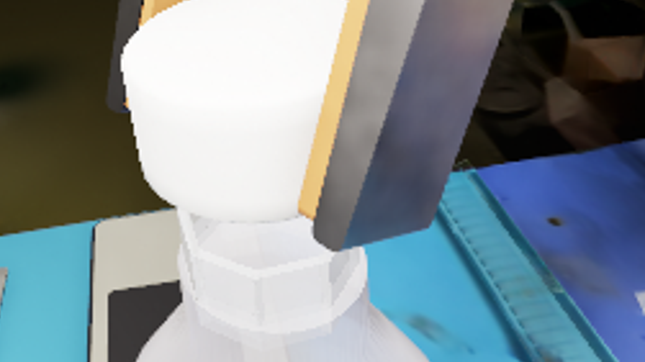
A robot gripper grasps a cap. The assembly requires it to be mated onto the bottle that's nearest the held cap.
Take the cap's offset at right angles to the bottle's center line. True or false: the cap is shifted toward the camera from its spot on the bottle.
True
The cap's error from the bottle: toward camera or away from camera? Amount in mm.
Toward camera, 2.8 mm.
